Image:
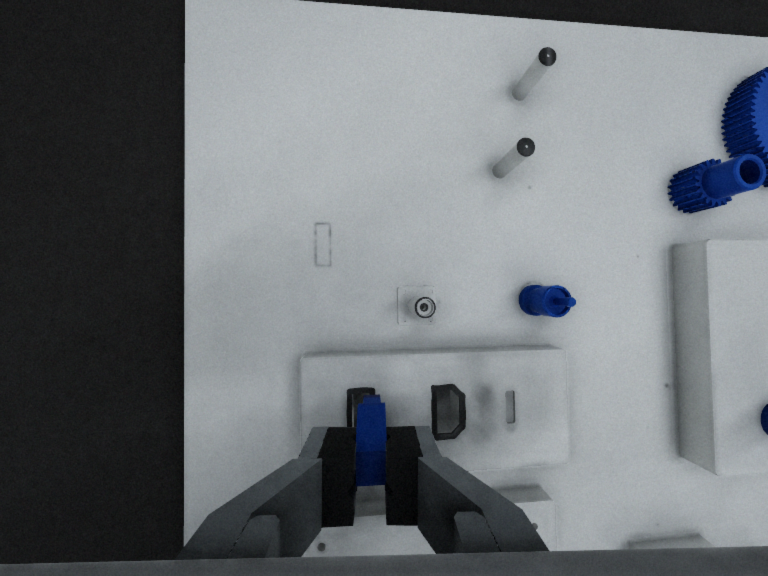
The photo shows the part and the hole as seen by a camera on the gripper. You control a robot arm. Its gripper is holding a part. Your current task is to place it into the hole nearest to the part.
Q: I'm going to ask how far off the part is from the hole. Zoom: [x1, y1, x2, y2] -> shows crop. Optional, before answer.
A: [300, 350, 460, 510]
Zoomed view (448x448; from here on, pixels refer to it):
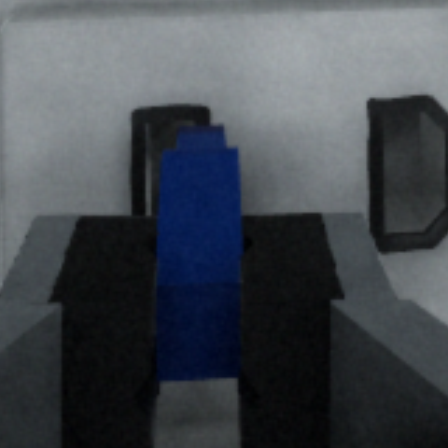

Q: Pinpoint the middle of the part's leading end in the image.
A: (202, 191)

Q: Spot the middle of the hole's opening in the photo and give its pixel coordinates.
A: (171, 187)

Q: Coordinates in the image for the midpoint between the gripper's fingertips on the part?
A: (200, 266)

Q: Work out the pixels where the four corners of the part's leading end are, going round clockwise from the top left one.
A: (177, 126), (224, 124), (227, 256), (180, 258)

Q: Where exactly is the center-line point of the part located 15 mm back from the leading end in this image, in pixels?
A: (201, 259)

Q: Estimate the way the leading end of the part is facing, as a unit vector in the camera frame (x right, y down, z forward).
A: [-0.04, 0.00, 1.00]

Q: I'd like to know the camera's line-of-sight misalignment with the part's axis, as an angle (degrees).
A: 28.3°

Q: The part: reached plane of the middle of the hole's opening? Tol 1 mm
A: no

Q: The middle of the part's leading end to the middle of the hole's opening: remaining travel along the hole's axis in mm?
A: 5.7 mm

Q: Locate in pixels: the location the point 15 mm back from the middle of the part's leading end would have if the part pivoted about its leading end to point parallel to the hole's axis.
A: (206, 256)

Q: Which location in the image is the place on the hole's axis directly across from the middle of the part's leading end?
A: (170, 208)

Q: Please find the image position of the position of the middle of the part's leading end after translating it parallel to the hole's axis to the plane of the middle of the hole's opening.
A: (201, 171)

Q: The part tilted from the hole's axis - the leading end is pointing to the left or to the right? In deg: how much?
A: right, 2.1°

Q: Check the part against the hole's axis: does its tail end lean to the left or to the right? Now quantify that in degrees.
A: left, 2.1°

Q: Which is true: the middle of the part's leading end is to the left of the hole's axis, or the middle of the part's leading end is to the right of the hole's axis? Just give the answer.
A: right

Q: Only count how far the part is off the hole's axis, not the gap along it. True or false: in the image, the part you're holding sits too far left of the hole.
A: False

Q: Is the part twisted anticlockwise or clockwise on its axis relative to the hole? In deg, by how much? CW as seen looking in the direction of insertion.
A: anticlockwise, 0.5°

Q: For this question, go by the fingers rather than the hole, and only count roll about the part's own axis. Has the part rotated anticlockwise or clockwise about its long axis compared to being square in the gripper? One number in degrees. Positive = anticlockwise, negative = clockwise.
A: 1.6

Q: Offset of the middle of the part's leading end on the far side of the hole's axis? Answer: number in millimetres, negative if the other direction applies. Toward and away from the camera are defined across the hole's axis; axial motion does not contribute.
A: -2.1

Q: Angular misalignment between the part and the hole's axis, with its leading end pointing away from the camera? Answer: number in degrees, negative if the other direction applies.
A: -1.2

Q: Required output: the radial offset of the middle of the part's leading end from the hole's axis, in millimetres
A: 4.9 mm
